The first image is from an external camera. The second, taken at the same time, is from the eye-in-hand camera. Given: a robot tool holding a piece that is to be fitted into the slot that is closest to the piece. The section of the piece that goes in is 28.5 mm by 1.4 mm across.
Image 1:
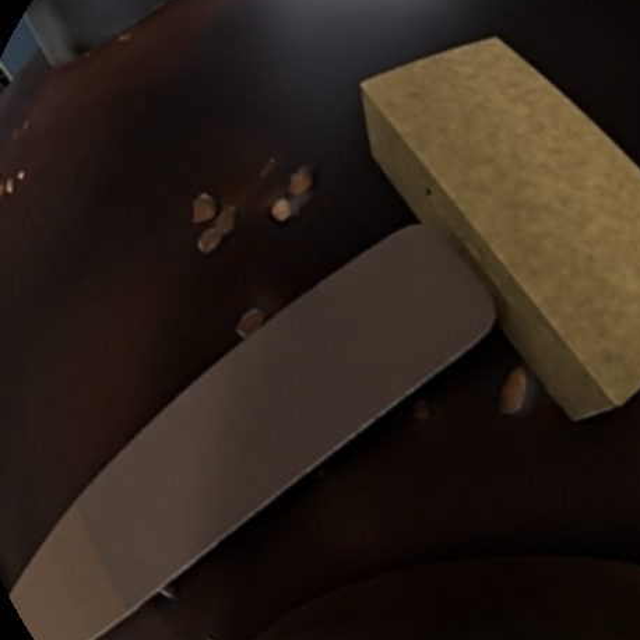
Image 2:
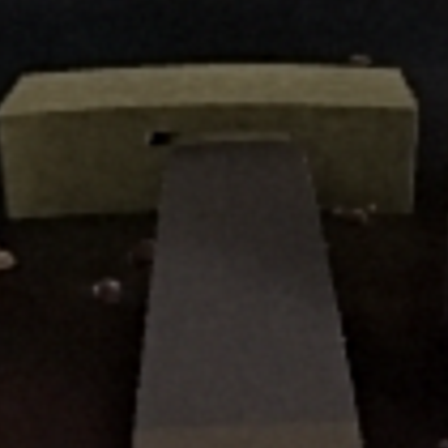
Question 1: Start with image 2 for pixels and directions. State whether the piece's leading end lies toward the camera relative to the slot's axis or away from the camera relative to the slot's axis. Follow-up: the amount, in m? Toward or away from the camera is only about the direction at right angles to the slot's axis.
0.000 m

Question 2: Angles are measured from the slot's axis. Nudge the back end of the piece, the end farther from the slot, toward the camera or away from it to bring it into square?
Toward the camera

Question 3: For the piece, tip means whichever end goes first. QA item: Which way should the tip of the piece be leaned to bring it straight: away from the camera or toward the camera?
The tip should be leaned 4° away from the camera.

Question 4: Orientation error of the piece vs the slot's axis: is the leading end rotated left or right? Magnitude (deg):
Left, 2°

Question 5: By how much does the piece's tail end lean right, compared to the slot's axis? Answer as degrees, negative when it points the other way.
2

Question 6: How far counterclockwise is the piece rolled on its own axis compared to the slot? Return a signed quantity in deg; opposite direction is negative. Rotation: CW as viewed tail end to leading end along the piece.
2
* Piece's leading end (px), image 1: (466, 262)
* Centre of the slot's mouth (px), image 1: (467, 243)
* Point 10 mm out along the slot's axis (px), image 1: (424, 268)
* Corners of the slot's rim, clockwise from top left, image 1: (426, 186), (514, 299), (512, 305), (427, 195)
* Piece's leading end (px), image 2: (234, 143)
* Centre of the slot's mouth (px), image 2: (219, 138)
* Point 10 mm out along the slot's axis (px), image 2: (218, 150)
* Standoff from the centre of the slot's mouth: 0.002 m
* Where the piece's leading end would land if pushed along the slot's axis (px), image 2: (235, 140)
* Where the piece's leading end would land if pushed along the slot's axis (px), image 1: (476, 256)

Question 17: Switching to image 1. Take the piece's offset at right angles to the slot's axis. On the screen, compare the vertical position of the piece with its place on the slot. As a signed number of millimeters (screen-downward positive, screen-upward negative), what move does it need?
-3 mm

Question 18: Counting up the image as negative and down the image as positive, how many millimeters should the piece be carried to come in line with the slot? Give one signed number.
-3 mm

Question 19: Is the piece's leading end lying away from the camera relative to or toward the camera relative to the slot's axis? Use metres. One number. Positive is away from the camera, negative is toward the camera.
-0.001
